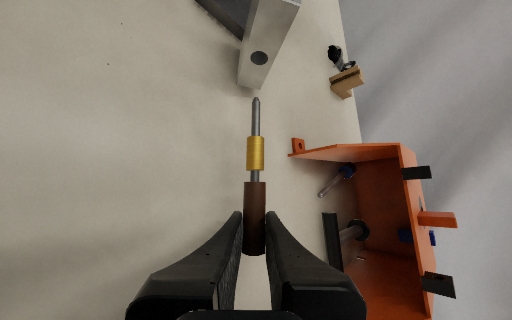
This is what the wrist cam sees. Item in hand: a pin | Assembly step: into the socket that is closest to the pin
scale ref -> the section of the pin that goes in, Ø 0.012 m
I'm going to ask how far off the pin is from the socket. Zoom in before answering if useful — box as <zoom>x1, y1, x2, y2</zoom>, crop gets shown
<zoom>190, 10, 350, 170</zoom>
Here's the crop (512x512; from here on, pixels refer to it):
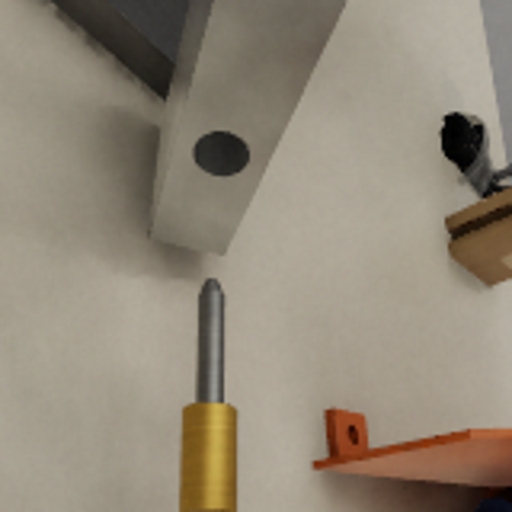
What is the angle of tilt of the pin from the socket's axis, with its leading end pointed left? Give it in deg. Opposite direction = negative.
3
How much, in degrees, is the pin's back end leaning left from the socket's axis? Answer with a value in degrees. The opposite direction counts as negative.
-3
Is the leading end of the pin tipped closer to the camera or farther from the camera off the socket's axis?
Closer
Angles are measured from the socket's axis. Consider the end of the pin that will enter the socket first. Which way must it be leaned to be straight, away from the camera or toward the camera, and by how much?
Away from the camera, 6°
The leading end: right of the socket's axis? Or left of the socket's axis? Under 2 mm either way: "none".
none
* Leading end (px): (211, 280)
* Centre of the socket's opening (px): (221, 154)
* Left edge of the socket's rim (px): (193, 152)
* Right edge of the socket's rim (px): (249, 157)
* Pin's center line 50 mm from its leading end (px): (208, 506)
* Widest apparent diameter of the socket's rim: 57 px
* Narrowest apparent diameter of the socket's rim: 45 px
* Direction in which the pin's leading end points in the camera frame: [0.02, -0.99, 0.16]
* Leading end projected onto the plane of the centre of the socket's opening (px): (221, 155)
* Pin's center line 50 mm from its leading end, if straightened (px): (194, 501)
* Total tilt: 7 degrees
